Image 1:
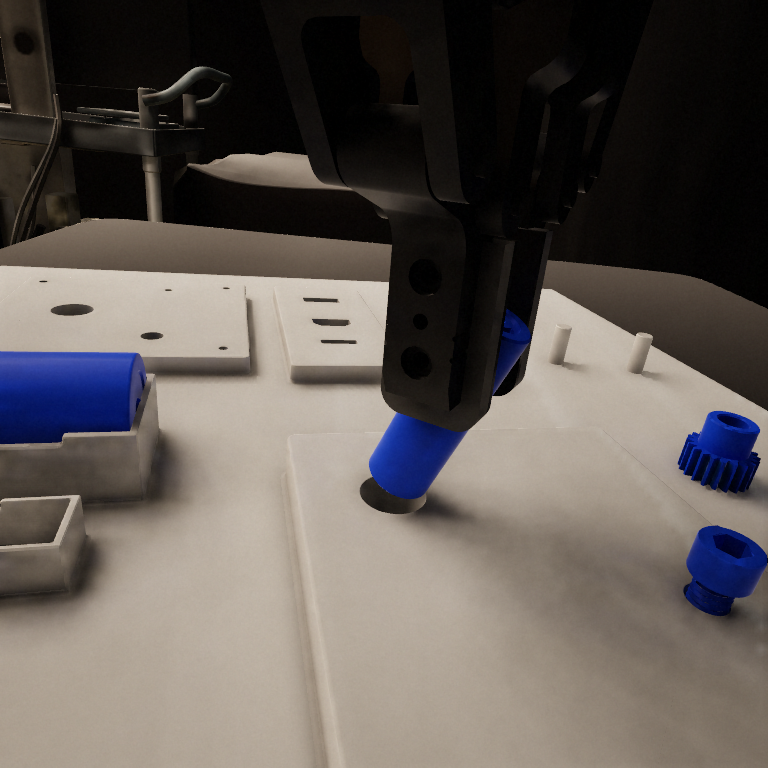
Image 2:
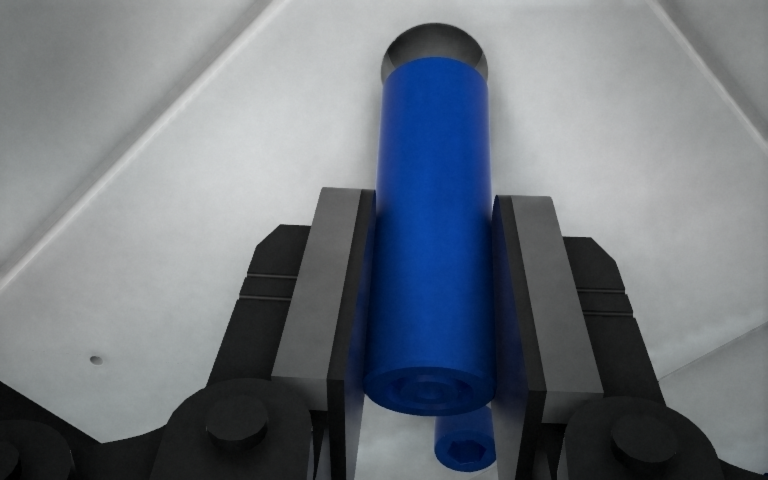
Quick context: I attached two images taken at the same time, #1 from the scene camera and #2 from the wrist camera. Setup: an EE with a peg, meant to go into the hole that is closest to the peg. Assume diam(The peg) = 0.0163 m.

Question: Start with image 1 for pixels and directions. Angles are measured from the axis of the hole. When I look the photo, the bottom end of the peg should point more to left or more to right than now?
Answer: right
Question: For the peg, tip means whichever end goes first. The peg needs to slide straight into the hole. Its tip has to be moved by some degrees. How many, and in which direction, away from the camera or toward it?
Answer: 9 degrees, toward the camera.
